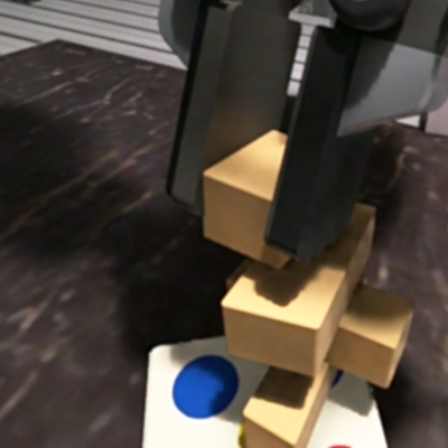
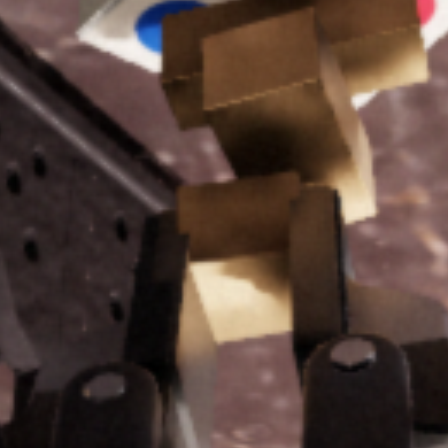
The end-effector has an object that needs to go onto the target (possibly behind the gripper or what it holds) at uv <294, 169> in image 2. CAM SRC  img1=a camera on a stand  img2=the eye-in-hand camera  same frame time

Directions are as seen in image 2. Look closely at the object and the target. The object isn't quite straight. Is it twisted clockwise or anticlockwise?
clockwise

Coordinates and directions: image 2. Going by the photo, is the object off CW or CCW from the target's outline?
It's off 4° CW.

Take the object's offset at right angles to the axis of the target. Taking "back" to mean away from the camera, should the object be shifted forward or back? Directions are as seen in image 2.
forward

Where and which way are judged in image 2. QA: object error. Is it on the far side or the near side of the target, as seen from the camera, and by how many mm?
Far side, 3.8 mm

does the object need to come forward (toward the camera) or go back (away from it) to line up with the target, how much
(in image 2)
forward, 3.8 mm

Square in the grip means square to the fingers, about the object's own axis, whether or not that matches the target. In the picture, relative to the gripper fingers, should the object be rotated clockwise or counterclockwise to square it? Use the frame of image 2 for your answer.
It should be rotated clockwise.

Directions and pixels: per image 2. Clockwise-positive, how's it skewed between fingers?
-3°

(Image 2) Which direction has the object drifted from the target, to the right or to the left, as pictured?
It has drifted to the left.

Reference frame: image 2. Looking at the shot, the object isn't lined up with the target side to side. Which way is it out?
Left

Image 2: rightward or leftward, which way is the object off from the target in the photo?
leftward

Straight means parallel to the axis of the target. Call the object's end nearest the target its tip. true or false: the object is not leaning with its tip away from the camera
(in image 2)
false
